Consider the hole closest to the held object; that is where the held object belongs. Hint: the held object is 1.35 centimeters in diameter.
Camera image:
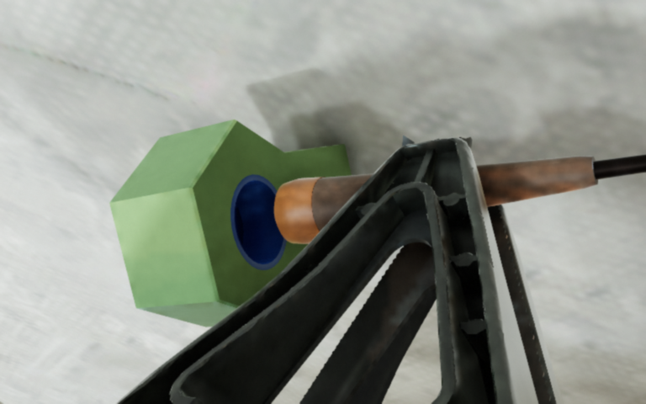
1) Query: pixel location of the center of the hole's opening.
(260, 222)
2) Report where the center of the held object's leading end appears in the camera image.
(284, 213)
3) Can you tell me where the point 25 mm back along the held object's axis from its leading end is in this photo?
(392, 198)
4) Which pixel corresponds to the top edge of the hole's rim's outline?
(254, 180)
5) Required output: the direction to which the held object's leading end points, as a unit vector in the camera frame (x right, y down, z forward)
[-0.86, 0.12, 0.50]
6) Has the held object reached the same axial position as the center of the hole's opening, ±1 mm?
No
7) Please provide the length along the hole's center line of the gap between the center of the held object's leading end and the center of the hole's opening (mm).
7.6
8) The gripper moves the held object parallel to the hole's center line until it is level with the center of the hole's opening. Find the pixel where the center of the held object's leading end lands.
(255, 218)
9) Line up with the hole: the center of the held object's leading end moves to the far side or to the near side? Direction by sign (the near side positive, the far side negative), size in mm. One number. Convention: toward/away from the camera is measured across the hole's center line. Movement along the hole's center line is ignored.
-1.7
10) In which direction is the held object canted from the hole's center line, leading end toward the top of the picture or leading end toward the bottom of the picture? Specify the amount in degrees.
1° up
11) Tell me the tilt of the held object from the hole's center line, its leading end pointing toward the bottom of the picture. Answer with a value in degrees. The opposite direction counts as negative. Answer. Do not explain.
-1
